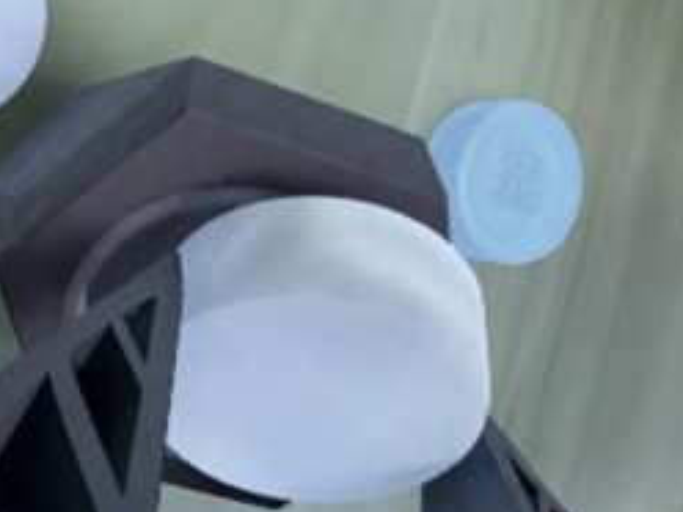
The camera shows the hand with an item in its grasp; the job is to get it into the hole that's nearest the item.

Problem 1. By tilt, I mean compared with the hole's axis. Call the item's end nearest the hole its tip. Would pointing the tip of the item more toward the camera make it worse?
Yes

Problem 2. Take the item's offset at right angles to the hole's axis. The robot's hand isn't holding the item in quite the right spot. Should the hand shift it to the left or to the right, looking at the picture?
It should shift it to the left.

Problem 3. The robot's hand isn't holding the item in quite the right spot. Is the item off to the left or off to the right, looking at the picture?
It's off to the right.

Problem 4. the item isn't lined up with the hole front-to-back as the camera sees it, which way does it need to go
back, away from the camera

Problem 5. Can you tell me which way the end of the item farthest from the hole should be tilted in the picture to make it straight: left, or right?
Right

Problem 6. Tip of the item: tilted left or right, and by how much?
Right by 7.3°
